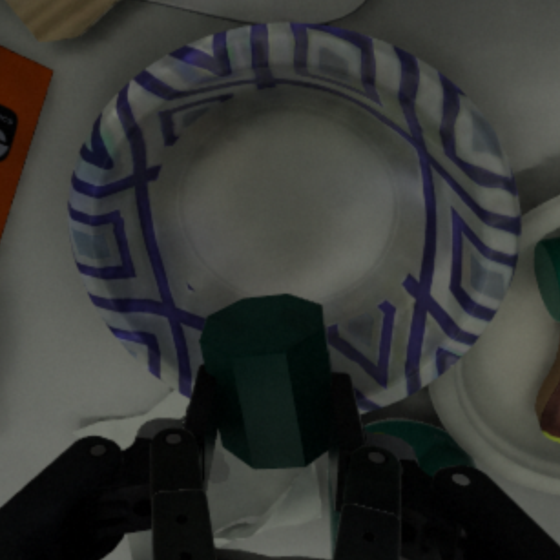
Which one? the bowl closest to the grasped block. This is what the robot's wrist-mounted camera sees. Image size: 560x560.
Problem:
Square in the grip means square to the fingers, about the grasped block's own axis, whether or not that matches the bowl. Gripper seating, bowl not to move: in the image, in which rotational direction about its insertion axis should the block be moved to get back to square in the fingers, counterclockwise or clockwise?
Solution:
Clockwise
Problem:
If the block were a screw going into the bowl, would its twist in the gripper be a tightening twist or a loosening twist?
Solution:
It would be a loosening twist of 11 degrees.
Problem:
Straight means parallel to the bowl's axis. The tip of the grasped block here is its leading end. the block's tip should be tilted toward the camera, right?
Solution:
yes
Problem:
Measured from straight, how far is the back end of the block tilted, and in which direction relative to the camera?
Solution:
8°, toward the camera
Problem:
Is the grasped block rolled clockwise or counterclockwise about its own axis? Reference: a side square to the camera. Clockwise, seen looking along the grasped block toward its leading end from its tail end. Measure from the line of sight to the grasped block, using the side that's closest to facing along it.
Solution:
counterclockwise
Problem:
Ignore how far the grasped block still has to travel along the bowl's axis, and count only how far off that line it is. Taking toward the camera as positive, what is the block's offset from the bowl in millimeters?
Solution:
-31.9 mm
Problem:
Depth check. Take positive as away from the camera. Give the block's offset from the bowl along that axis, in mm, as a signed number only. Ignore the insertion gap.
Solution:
+31.9
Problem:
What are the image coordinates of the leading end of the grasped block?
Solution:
(274, 346)
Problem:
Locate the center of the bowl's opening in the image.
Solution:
(278, 260)
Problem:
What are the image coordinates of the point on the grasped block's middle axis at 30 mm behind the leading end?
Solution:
(270, 397)
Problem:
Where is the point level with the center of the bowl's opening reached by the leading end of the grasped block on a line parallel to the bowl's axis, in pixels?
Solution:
(275, 336)
